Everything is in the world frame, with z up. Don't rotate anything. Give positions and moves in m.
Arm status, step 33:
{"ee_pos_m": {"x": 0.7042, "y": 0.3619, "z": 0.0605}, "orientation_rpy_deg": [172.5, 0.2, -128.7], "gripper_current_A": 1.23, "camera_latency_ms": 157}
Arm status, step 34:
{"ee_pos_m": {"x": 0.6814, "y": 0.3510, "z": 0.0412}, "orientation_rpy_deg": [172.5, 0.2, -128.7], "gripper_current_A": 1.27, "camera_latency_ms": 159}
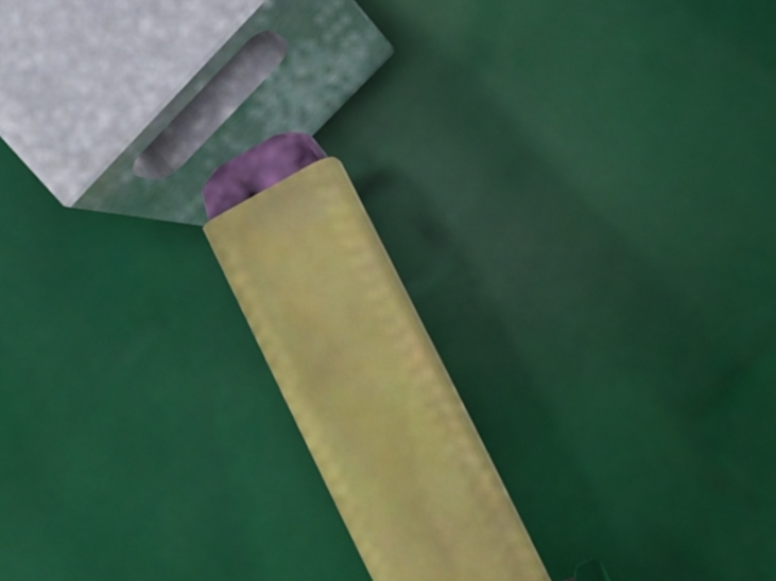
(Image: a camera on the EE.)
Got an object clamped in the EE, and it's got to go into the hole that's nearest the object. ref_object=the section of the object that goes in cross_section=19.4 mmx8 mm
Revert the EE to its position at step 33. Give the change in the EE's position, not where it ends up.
{"x": 0.0228, "y": 0.0109, "z": 0.0193}
